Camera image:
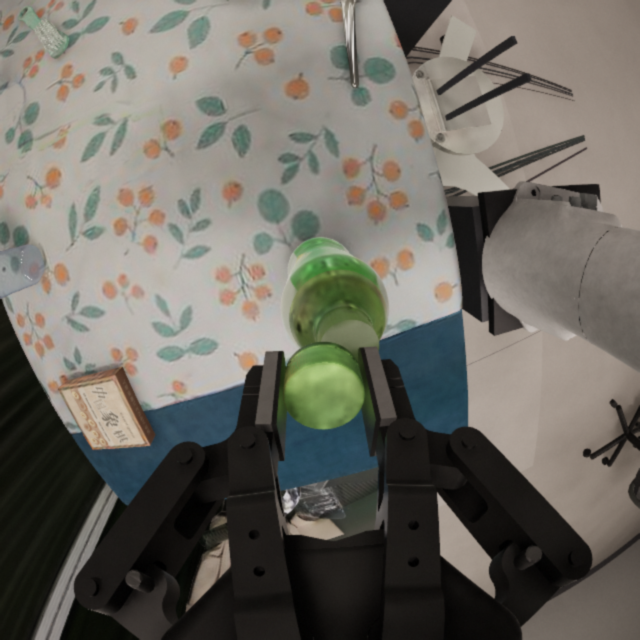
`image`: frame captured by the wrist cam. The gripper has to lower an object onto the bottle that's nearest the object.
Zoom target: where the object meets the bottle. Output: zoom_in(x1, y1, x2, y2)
zoom_in(210, 240, 410, 440)
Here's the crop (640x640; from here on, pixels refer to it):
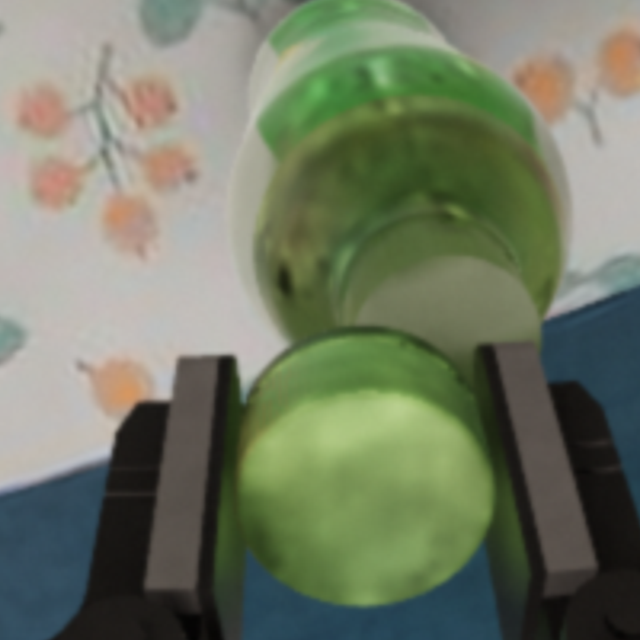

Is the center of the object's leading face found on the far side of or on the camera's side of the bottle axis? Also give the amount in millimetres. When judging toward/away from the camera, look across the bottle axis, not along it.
far side, 5.5 mm

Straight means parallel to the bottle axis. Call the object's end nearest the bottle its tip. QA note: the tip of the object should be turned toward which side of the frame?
Left

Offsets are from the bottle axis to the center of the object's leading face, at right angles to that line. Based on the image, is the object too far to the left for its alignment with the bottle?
Yes
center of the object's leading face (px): [360, 435]
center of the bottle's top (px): [447, 347]
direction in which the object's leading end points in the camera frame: [-0.02, -0.33, 0.94]
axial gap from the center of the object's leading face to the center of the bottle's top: 7.5 mm
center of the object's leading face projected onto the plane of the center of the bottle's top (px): [356, 407]
